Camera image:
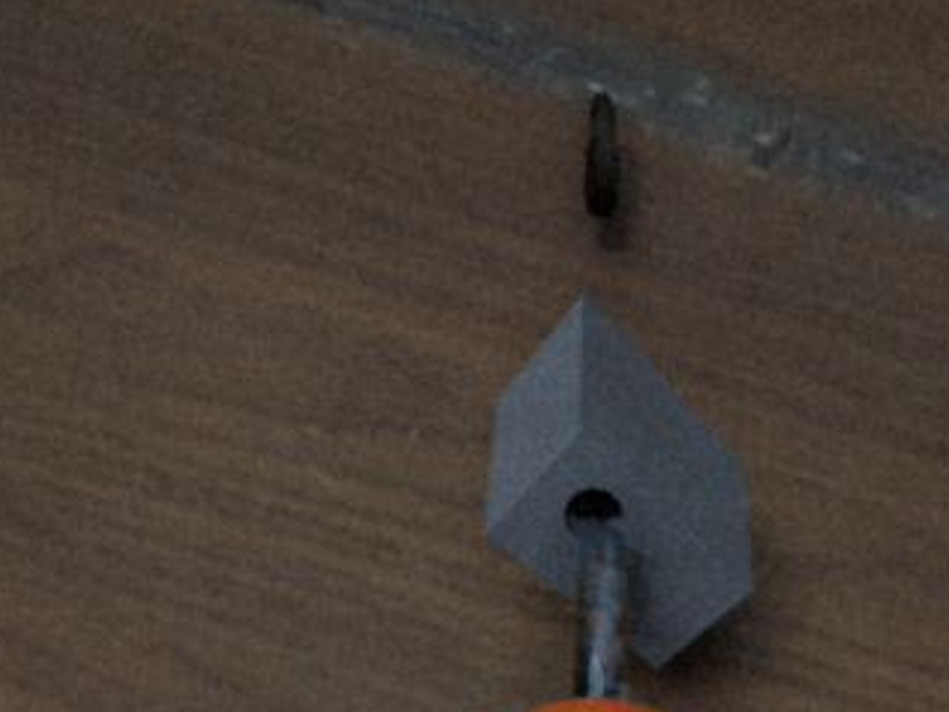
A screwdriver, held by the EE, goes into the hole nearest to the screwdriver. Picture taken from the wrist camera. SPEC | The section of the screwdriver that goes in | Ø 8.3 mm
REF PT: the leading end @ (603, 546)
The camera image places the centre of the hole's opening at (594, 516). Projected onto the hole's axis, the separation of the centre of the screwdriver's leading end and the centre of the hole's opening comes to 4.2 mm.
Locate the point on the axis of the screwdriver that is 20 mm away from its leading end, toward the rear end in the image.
(601, 633)
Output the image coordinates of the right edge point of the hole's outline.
(623, 518)
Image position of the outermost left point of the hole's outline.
(564, 515)
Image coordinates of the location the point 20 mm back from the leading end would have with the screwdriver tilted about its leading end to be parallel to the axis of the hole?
(601, 633)
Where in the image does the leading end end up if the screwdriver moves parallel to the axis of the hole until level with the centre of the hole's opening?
(603, 529)
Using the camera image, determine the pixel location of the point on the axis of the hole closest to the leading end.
(593, 534)
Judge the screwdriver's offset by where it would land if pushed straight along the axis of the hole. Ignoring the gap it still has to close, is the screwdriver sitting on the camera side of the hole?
No
